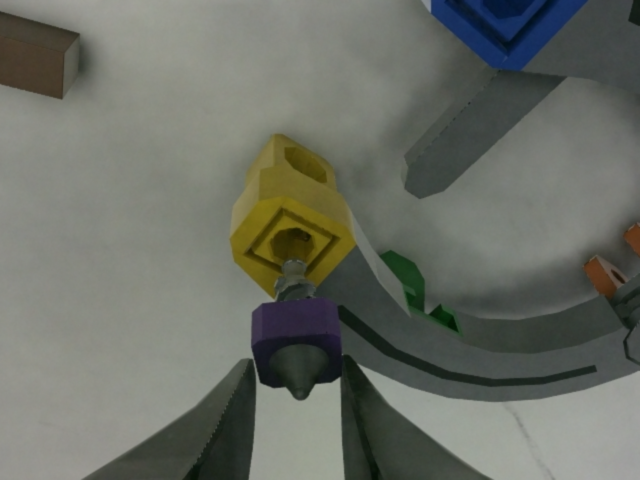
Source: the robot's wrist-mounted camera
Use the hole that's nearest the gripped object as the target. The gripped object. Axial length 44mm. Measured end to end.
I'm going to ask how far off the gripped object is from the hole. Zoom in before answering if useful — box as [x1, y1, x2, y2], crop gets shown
[210, 200, 350, 340]
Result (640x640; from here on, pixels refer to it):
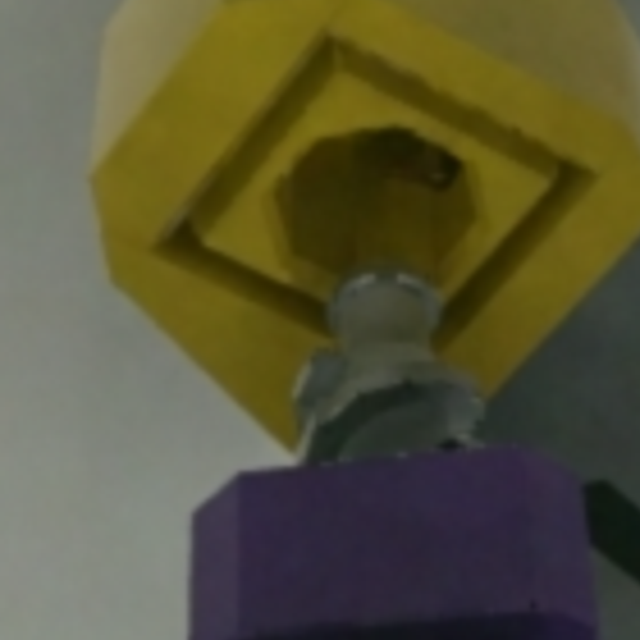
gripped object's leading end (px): (382, 281)
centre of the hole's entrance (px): (376, 214)
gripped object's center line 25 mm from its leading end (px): (399, 602)
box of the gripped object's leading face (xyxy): [332, 245, 432, 316]
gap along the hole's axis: 1.2 mm
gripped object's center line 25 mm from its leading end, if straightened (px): (392, 579)
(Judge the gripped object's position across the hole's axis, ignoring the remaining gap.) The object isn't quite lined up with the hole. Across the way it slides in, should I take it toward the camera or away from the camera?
toward
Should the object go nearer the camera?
Yes
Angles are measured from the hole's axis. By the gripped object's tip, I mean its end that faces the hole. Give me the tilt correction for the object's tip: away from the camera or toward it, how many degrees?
Away from the camera, 4°
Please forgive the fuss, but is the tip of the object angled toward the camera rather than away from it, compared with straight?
Yes
